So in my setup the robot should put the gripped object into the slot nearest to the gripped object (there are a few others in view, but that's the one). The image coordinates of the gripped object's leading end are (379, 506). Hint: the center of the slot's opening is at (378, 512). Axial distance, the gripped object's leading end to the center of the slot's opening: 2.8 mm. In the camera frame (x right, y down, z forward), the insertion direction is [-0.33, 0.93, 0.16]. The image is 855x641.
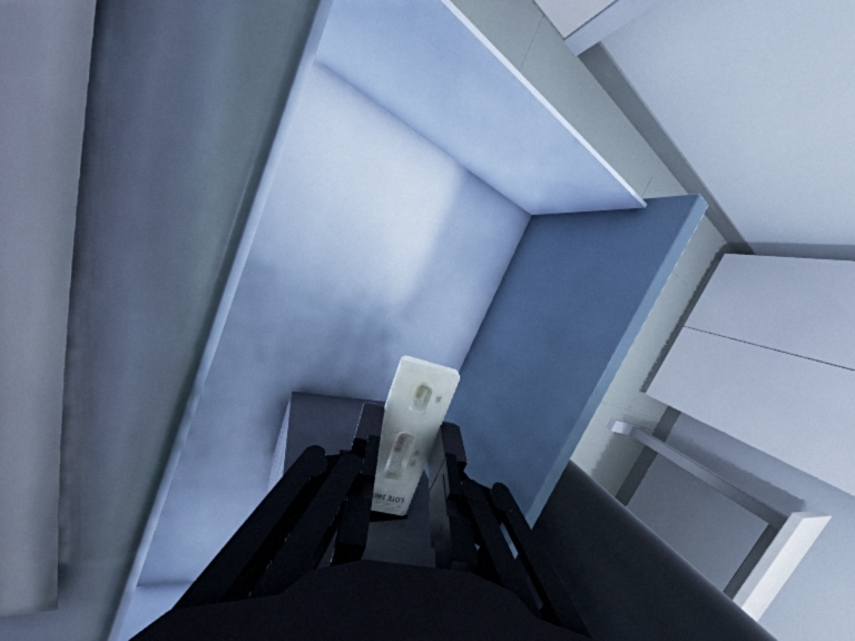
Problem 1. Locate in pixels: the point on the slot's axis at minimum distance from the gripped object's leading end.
(380, 507)
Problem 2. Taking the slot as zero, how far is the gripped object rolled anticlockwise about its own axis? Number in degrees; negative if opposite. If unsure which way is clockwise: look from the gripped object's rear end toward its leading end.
-17
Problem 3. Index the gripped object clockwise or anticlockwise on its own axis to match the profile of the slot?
anticlockwise
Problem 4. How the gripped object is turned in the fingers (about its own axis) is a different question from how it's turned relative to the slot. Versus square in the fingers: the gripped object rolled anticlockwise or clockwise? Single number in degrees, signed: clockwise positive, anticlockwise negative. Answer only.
0
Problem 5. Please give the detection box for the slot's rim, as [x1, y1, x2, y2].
[346, 502, 408, 524]
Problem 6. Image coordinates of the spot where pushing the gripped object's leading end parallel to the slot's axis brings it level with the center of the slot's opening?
(377, 512)
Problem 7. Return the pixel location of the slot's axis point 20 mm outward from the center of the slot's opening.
(392, 473)
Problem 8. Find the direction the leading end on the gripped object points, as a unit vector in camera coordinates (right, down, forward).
[-0.32, 0.92, 0.22]
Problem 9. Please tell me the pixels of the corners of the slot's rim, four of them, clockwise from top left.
(346, 506), (402, 502), (408, 518), (349, 524)
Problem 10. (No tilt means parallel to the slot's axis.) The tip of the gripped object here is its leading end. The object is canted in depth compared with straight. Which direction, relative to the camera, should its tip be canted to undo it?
Toward the camera
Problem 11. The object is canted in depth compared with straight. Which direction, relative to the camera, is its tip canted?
Away from the camera
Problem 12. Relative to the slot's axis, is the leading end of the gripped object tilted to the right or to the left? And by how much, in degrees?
0°
